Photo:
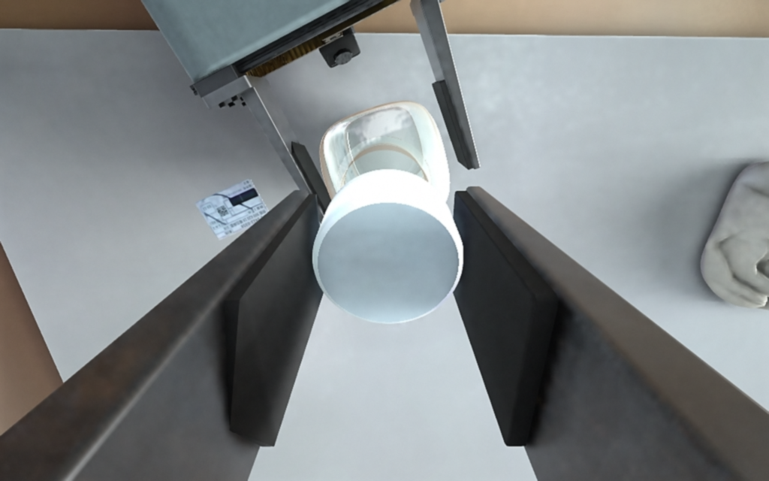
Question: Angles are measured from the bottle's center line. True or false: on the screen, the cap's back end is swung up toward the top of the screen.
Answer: False
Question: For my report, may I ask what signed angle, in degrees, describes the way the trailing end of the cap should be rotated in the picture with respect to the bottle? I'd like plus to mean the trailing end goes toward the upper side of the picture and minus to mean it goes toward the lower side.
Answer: +7°
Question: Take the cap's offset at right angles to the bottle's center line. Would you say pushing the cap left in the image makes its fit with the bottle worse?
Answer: No
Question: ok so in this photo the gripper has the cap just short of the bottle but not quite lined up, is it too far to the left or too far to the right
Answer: too far to the right
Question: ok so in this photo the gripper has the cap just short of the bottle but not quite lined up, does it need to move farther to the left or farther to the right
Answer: farther to the left
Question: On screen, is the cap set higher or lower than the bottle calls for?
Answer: lower
